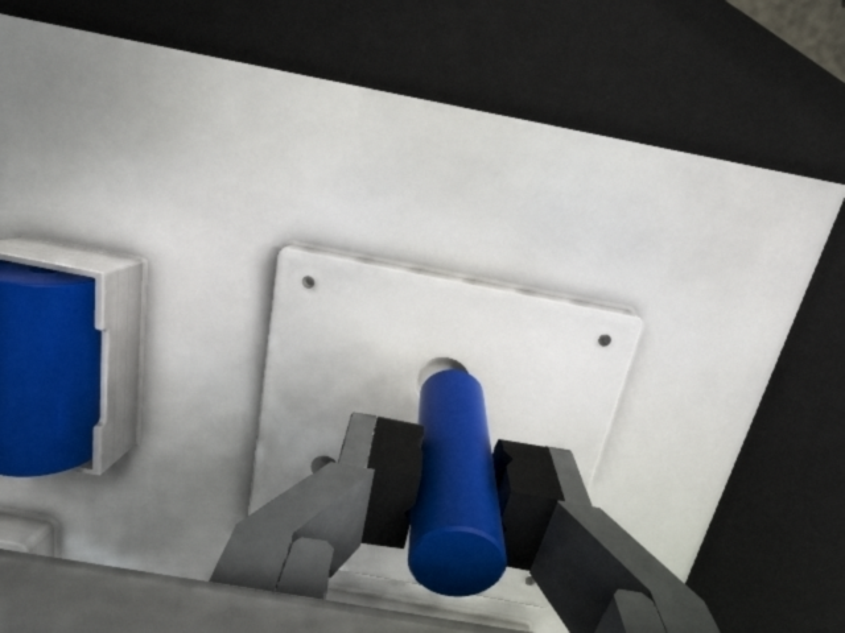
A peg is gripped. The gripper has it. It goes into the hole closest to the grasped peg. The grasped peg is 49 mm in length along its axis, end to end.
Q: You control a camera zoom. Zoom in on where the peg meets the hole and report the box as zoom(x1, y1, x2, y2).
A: zoom(270, 220, 620, 570)
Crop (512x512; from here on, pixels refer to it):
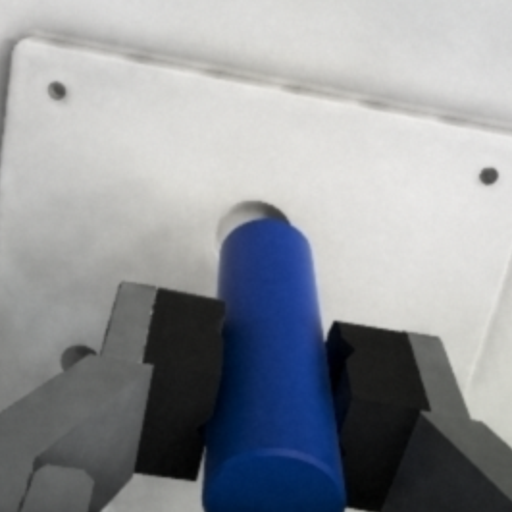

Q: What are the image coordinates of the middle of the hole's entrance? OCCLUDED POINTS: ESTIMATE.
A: (252, 239)

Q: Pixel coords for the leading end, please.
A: (265, 257)

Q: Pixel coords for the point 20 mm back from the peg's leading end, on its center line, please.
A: (268, 334)

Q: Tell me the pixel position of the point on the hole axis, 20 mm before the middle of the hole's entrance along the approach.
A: (253, 281)

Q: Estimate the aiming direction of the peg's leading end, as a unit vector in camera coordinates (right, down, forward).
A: [0.03, -0.41, 0.91]

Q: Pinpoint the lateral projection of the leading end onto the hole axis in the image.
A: (253, 306)

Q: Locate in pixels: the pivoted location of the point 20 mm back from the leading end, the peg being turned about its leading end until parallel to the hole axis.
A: (268, 315)

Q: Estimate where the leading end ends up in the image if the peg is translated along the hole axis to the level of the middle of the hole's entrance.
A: (262, 198)

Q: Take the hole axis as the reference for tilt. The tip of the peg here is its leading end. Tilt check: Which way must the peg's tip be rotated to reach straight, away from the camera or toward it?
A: The tip must be rotated 8.8° away from the camera.

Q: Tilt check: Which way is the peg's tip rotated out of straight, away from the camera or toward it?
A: The tip is rotated 8.8° toward the camera.

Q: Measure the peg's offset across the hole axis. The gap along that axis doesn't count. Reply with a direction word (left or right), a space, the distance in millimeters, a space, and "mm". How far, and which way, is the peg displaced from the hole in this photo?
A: right 2.4 mm

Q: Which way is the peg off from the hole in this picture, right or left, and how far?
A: Right, 2.4 mm

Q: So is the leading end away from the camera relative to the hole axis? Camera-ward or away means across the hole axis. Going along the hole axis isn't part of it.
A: No

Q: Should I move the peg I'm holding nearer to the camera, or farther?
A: I should move it farther.

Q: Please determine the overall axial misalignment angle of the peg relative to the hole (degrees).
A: 8.8
